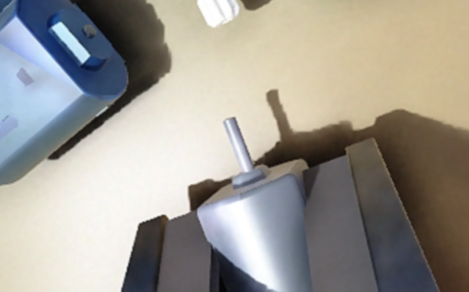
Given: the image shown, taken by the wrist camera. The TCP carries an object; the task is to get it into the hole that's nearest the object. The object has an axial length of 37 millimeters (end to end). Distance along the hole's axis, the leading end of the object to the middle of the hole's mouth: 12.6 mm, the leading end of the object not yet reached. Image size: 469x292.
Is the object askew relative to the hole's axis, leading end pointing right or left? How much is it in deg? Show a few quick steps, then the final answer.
Leading end at (228, 117)
20 mm back along its center line: (278, 246)
If it were straight, that would be at (291, 240)
The difference has a component of 15.1 px left
At about 6.97 px/mm, that's 15.1 / 6.97 = 2.2 mm
Its rear end leans asin(2.2 / 20) = 6° that way, so its leading end points right
So: Right, 6 deg

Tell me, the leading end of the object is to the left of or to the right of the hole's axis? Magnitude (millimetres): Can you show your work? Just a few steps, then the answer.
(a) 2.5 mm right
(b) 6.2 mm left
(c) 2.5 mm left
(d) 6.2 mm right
Leading end at (228, 117), hole at (226, 21)
Gap along the axis ≈ 12.6 mm
Pushed straight in, it lands at (187, 39)
Its miss has a component of 43.0 px left
Scale that way ≈ 6.98 px/mm
Offset = 43.0 / 6.98 = 6.2 mm
So: b
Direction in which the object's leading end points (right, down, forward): [-0.36, -0.93, -0.03]
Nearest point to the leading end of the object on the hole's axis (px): (266, 98)
